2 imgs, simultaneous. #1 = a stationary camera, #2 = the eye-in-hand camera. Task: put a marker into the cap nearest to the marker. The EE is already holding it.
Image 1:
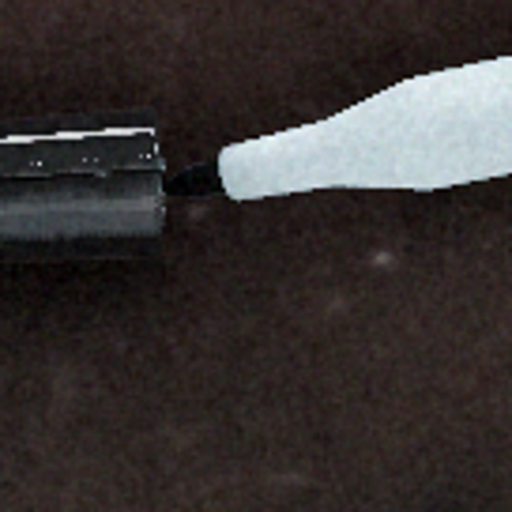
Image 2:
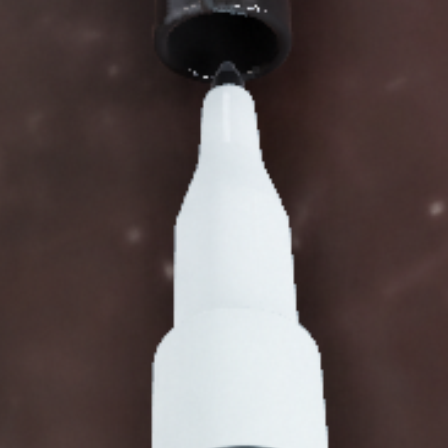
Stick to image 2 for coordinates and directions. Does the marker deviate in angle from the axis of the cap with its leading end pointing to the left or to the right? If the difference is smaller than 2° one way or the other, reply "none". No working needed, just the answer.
none

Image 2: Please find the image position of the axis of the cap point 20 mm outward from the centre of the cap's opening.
[224, 269]

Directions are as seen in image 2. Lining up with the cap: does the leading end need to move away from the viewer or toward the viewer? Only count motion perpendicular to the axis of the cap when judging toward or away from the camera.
Toward

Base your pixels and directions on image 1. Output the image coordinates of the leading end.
[162, 188]

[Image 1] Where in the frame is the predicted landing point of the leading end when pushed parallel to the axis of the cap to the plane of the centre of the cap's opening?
[161, 188]

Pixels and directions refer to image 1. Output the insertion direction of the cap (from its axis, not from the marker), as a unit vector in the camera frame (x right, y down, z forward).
[-1.00, 0.06, 0.02]

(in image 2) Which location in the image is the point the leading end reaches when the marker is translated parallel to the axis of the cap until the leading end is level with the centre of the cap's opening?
[227, 63]

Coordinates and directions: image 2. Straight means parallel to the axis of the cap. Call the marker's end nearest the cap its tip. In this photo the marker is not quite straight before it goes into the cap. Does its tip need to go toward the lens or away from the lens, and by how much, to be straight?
Toward the lens, 20°

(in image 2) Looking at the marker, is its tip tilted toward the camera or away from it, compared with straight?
away

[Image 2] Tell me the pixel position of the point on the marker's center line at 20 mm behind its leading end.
[232, 227]

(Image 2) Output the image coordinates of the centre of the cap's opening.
[222, 48]

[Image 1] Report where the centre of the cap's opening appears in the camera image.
[161, 181]

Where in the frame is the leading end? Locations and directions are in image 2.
[227, 64]

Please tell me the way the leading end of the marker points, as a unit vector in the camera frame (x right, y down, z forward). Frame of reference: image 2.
[-0.04, -0.70, 0.72]

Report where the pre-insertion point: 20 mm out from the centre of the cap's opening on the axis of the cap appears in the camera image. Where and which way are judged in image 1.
[428, 166]
